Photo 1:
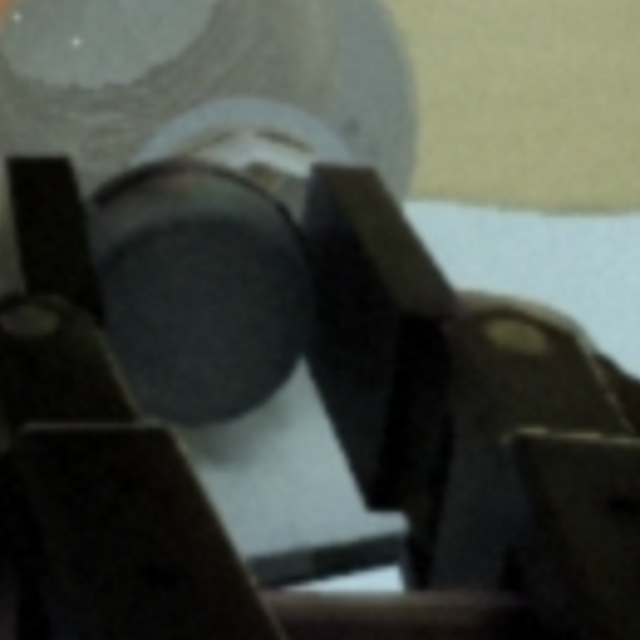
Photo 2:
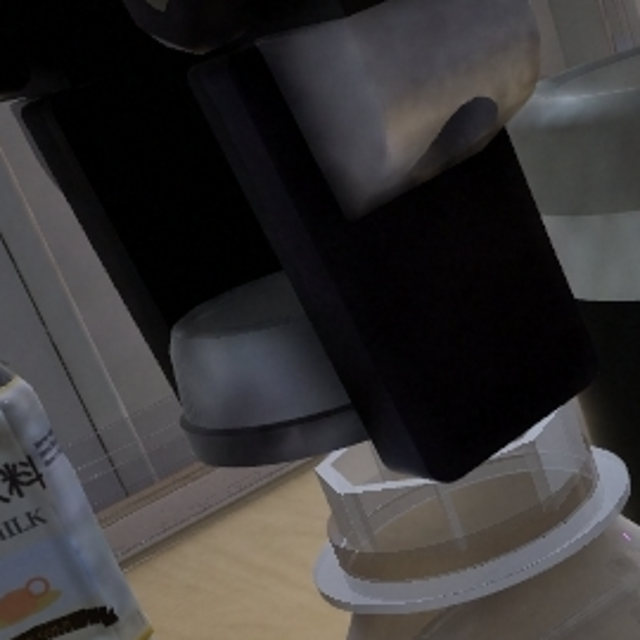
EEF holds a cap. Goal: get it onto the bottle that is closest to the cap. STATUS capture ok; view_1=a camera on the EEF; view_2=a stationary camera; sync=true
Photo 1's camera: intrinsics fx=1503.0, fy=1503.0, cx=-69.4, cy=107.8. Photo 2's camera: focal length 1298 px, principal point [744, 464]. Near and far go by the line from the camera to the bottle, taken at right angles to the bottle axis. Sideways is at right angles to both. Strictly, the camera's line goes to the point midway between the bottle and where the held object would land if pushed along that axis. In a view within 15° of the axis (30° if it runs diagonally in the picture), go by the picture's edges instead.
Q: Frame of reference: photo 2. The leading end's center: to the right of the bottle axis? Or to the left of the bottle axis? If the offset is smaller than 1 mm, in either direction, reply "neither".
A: Left
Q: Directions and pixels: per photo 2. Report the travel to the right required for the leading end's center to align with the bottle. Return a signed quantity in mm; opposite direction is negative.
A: 7
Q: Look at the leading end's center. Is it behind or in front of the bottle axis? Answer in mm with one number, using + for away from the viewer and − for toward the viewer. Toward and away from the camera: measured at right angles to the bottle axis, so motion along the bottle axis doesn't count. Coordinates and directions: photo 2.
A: 7
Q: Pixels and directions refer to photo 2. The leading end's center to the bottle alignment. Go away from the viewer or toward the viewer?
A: Toward
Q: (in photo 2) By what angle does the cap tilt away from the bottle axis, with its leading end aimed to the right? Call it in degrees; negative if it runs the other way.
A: -0.9
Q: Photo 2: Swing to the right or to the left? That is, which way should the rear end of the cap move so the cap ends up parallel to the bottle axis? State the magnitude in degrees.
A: Left, 0.9°
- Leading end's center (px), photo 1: [179, 283]
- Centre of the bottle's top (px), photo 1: [256, 250]
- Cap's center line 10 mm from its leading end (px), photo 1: [194, 317]
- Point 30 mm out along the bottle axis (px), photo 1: [321, 361]
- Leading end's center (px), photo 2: [349, 399]
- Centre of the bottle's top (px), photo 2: [442, 431]
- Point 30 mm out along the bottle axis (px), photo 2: [327, 116]
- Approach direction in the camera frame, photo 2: [0.24, 0.89, 0.40]
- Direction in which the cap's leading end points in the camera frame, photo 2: [0.22, 0.89, 0.39]
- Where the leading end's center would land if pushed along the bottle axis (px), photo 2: [364, 436]
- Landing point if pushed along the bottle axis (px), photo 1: [173, 270]
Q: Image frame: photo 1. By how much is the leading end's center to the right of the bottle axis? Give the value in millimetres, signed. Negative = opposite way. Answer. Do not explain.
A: -10
